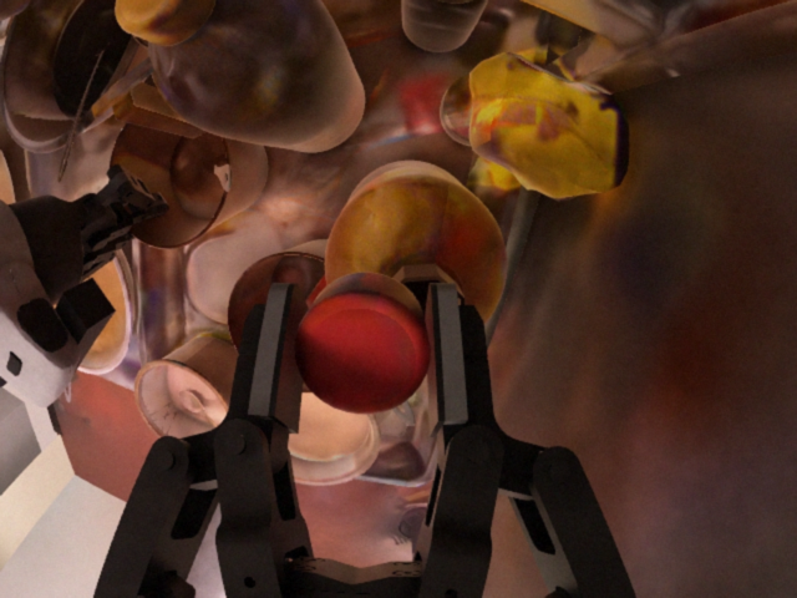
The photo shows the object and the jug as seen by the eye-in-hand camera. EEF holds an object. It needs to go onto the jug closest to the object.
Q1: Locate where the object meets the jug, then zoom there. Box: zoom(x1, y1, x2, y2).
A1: zoom(200, 110, 560, 470)
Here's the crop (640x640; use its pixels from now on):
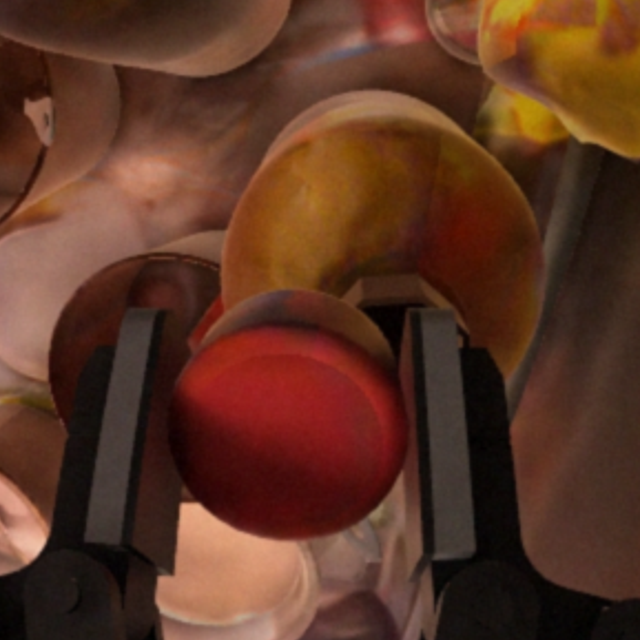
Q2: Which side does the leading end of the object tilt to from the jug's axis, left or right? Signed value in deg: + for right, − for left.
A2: -1.0
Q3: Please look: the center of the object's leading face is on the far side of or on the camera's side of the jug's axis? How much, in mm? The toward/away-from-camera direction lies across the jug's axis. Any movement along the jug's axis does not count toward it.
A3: 1.2 mm to the camera's side
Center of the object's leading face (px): [295, 388]
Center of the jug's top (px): [397, 368]
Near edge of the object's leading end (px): [294, 286]
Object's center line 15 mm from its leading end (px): [289, 425]
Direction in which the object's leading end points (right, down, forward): [-0.02, -0.30, 0.95]
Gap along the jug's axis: 13.0 mm
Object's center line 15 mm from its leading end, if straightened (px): [287, 428]
